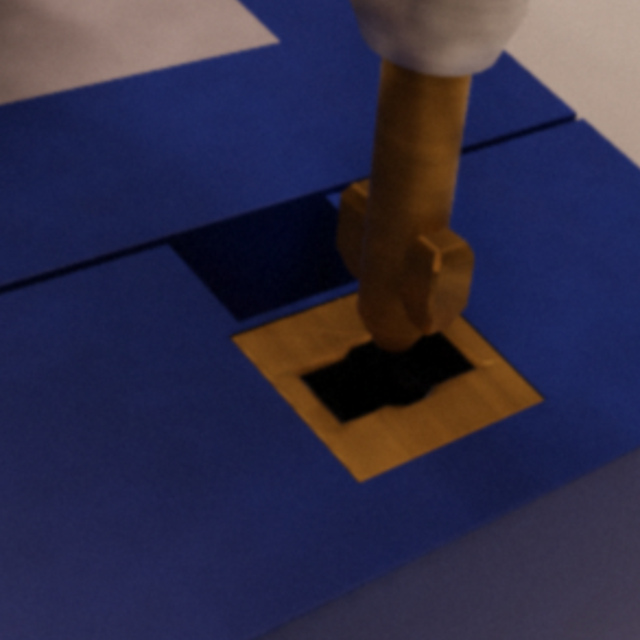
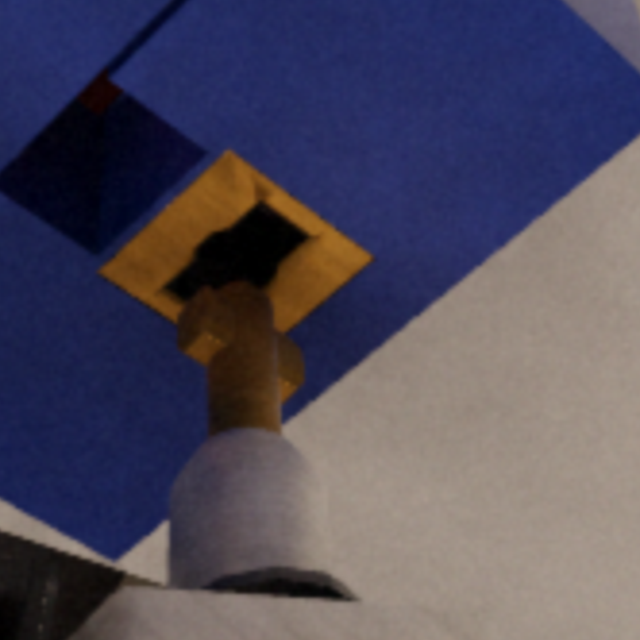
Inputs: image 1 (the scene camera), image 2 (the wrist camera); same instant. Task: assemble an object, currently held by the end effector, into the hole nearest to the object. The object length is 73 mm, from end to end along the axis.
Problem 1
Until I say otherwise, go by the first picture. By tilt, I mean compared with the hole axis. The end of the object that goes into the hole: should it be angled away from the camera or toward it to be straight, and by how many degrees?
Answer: Away from the camera, 5°
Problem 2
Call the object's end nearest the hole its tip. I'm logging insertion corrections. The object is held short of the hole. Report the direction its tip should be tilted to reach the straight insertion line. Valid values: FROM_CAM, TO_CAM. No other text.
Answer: FROM_CAM
